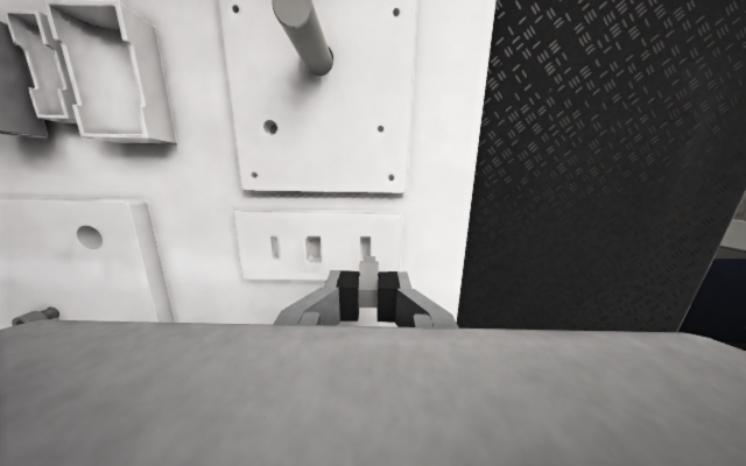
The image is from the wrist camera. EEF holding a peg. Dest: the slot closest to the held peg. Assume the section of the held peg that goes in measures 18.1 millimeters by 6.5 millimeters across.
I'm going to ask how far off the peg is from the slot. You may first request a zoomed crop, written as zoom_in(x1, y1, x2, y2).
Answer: zoom_in(310, 210, 430, 330)
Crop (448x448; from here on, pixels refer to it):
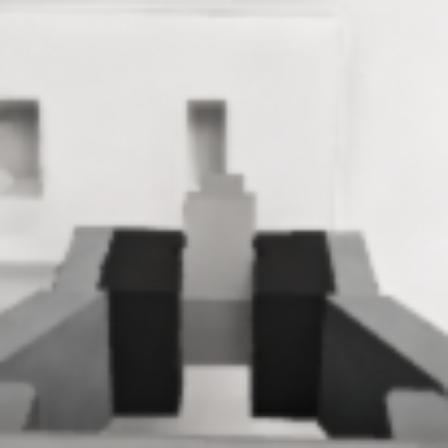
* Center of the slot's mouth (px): [205, 153]
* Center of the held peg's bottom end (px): [221, 228]
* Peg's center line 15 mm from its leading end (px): [219, 284]
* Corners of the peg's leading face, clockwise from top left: [199, 173], [244, 174], [242, 281], [200, 280]
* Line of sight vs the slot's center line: 19°
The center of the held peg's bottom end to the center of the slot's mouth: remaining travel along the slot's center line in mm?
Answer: Can't tell exactly from this far: probably 33 to 49 mm. A closer look would help.
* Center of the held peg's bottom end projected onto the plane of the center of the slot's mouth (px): [225, 154]
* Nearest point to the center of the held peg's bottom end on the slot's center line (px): [197, 228]
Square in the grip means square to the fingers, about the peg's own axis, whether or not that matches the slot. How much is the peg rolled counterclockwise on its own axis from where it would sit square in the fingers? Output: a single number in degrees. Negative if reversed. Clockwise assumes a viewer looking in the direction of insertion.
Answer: 0
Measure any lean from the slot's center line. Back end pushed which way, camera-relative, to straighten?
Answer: Toward the camera.
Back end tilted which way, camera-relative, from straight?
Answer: Away from the camera.
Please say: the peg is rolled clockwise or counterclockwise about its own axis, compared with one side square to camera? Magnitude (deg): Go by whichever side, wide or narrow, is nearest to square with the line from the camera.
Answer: Counterclockwise, 2°
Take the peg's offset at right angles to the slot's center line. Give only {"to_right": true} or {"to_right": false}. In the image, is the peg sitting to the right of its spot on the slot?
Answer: {"to_right": true}
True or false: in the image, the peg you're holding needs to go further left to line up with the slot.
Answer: True
